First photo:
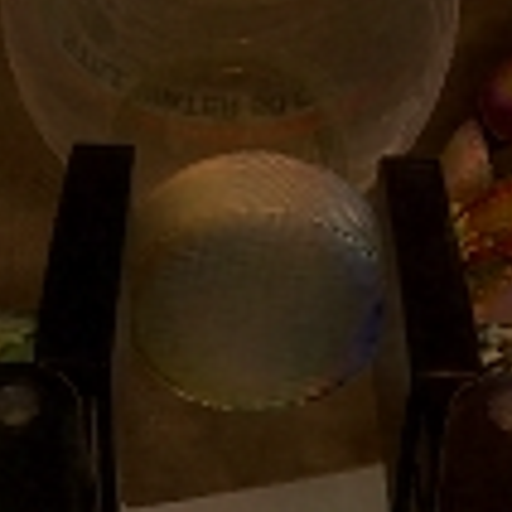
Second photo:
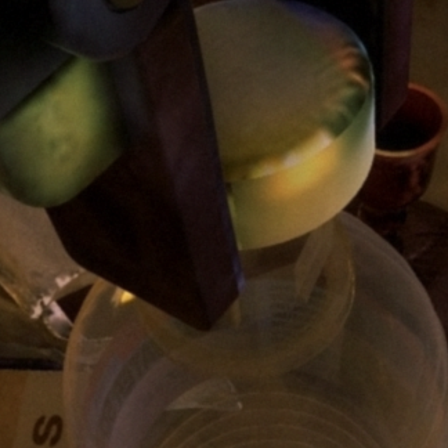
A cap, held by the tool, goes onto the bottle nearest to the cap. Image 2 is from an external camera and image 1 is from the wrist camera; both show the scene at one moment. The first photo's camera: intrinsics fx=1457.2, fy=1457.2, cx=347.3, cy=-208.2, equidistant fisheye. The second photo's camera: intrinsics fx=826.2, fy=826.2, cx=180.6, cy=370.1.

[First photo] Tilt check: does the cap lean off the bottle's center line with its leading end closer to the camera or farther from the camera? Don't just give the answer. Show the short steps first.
If it were straight, the cap would be seen about 42° from end-on
It's seen about 38° from end-on
Its tail end leans 42 - 38 = 4° closer to the camera, so its leading end points farther from the camera
Answer: Farther
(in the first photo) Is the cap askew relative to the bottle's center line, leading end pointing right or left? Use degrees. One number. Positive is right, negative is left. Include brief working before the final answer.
Leading end at (254, 259)
10 mm back along its center line: (256, 317)
If it were straight, that would be at (255, 322)
The difference has a component of 0.3 px right
At about 9.59 px/mm, that's 0.3 / 9.59 = 0.0 mm
Its tail end leans asin(0.0 / 10) = 0° that way
Answer: 0
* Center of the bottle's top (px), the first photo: (226, 214)
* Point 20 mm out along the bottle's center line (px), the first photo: (225, 337)
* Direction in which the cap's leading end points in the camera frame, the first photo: [-0.07, -0.34, 0.94]
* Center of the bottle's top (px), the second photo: (234, 214)
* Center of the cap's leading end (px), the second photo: (244, 153)
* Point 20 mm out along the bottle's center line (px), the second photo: (219, 86)
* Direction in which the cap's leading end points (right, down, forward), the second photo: [0.18, 0.52, 0.83]
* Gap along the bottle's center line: 7.7 mm
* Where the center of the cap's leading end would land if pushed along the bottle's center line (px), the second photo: (248, 197)
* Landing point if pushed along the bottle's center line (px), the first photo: (253, 214)
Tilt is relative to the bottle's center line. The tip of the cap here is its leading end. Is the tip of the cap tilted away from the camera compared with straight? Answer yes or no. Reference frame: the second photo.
no
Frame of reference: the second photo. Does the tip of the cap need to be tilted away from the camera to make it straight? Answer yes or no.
yes
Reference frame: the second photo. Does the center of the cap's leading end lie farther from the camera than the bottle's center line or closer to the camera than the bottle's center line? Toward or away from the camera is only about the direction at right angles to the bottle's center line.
Farther
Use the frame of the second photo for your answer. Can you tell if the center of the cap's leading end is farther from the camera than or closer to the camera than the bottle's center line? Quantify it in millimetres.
Farther, 2.4 mm
